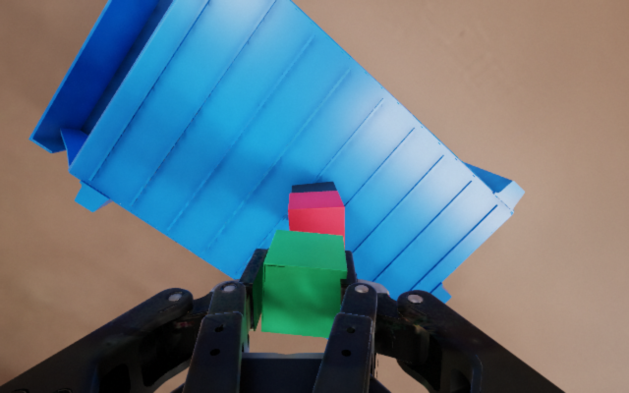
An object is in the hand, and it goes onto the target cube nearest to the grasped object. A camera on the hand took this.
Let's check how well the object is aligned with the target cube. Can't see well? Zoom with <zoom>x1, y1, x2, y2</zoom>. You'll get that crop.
<zoom>200, 180, 370, 350</zoom>
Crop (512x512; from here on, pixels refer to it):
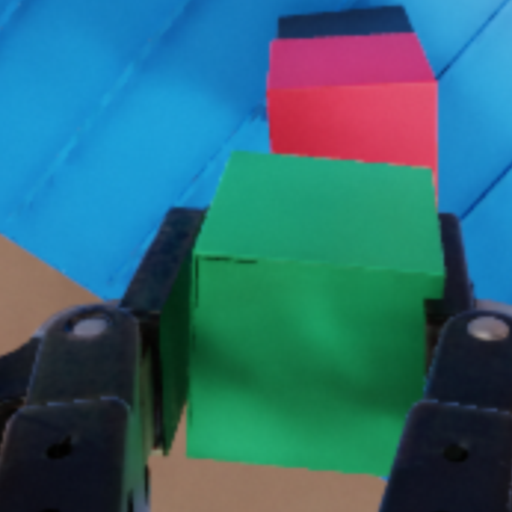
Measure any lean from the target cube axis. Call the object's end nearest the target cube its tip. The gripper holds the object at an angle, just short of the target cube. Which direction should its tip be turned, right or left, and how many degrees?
Left, 5 degrees
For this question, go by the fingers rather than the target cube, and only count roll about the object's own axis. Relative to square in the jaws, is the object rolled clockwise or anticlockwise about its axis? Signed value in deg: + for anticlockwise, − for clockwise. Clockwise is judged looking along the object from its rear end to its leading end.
-7
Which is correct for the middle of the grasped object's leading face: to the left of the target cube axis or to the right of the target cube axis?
left
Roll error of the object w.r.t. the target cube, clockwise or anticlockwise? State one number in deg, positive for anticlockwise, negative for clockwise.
-7
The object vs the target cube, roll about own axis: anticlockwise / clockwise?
clockwise
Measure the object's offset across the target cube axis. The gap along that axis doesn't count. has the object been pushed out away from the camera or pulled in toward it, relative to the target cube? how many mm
pushed out away from the camera, 1.5 mm
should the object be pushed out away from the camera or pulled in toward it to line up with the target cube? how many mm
pulled in toward the camera, 1.5 mm
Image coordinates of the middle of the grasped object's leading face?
(324, 247)
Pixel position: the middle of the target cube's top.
(355, 163)
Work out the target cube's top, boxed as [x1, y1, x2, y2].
[265, 79, 439, 243]
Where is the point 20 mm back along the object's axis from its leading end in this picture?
(316, 310)
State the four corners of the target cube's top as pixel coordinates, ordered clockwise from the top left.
(265, 89), (438, 79), (439, 233), (276, 243)
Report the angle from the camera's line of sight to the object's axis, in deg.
30
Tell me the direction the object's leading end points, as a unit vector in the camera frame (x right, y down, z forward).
[0.04, -0.30, 0.95]
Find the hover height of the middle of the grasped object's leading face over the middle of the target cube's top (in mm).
30.7
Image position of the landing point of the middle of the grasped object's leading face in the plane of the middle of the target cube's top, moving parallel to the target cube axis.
(319, 174)
